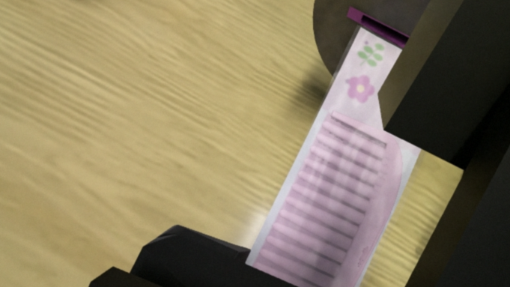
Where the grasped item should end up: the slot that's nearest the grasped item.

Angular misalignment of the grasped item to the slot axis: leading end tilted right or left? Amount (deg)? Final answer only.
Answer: 5° right
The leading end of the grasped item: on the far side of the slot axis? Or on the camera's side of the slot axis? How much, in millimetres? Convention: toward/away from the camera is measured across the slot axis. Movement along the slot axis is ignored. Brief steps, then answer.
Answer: Leading end at [410, 50], slot at [415, 47]
Gap along the axis ≈ 3.5 mm
Pushed straight in, it lands at [412, 46]
Its miss has a component of 0.2 px towards the camera
Scale that way ≈ 1.59 px/mm
Offset = 0.2 / 1.59 = 0.1 mm
Answer: 0.1 mm to the camera's side
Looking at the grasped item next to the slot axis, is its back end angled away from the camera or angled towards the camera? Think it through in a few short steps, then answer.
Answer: If it were straight, the grasped item would be seen about 39° from end-on
It's seen about 59° from end-on
Its back end leans 59 - 39 = 20° away from the camera, so its leading end points towards the camera
Answer: Away
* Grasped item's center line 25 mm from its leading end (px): [392, 90]
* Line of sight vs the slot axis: 38°
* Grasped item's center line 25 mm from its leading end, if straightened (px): [399, 82]
